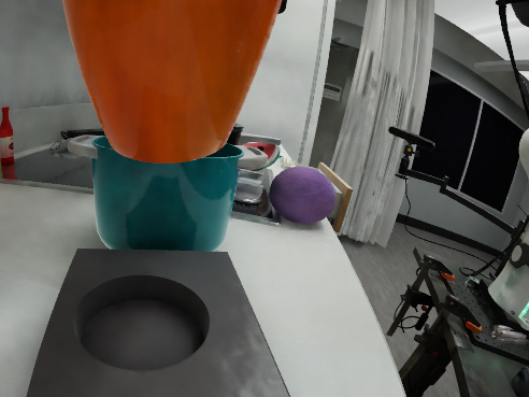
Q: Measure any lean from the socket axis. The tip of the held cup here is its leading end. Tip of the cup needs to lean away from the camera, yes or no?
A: No

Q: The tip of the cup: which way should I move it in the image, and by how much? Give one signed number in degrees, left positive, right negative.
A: 6°

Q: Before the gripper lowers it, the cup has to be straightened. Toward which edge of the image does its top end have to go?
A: Right

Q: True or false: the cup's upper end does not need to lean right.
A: false

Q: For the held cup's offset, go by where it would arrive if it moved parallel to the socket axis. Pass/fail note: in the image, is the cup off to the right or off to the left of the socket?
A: Off to the right

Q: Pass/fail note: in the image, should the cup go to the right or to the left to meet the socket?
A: To the left

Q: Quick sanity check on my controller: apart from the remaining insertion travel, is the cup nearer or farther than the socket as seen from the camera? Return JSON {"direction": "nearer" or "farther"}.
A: {"direction": "farther"}

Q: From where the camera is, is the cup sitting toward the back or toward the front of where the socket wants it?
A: back
